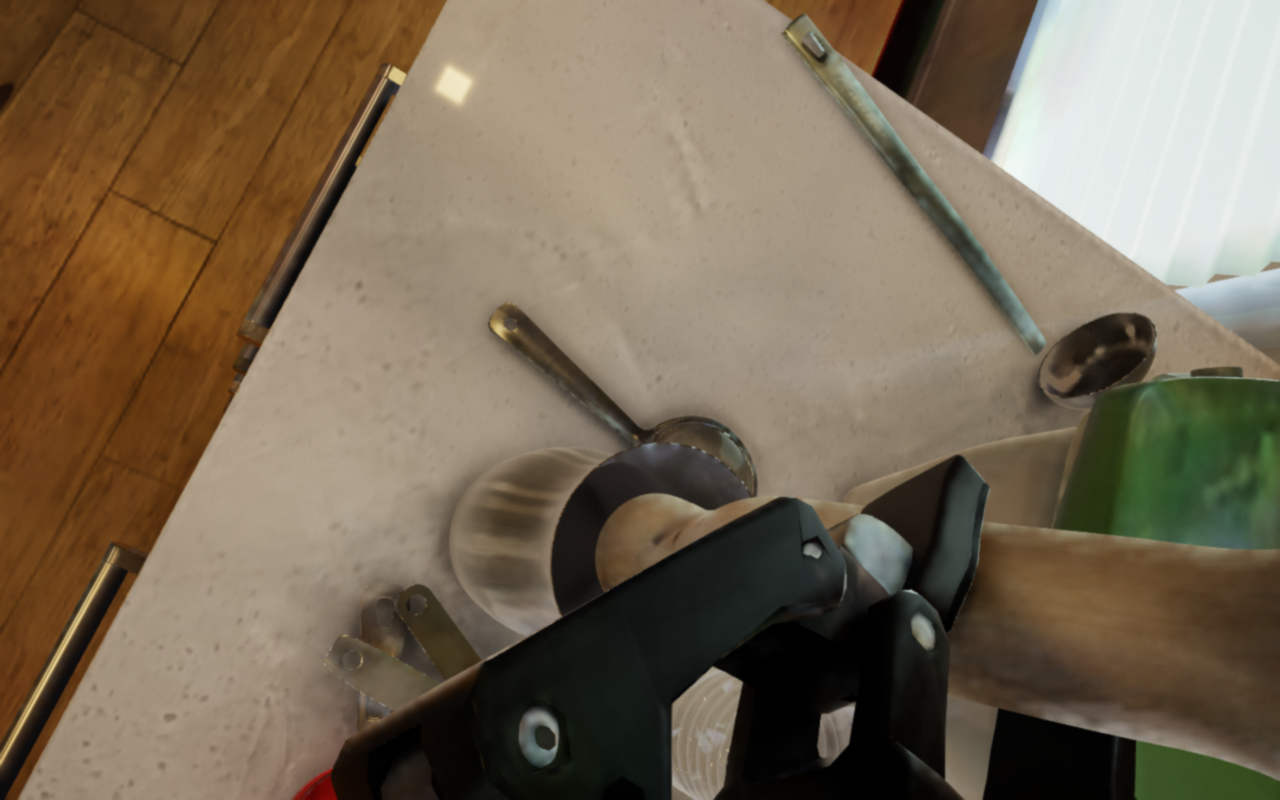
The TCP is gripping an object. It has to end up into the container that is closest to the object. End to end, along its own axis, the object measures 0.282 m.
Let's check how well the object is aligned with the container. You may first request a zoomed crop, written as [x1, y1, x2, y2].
[360, 350, 790, 780]
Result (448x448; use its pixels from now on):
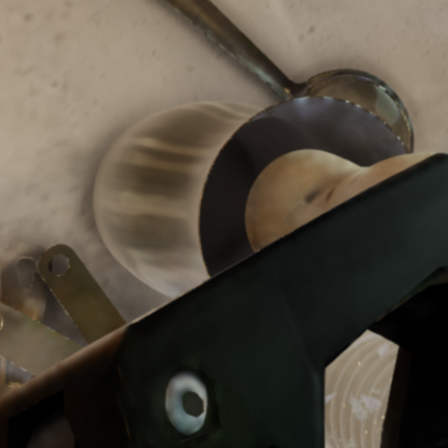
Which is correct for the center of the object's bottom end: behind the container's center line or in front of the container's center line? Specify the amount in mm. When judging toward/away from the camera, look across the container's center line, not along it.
In front, 5 mm
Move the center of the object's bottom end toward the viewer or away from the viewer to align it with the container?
Away
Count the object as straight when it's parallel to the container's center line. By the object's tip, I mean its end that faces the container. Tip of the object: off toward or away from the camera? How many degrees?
Away, 6°
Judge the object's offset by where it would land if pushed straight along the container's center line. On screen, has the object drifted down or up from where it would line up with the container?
Up
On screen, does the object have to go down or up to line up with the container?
Down
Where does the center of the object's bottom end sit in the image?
(307, 215)
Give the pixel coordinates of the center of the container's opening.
(316, 219)
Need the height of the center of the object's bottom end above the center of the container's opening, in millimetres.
3 mm
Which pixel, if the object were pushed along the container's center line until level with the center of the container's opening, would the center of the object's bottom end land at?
(303, 215)
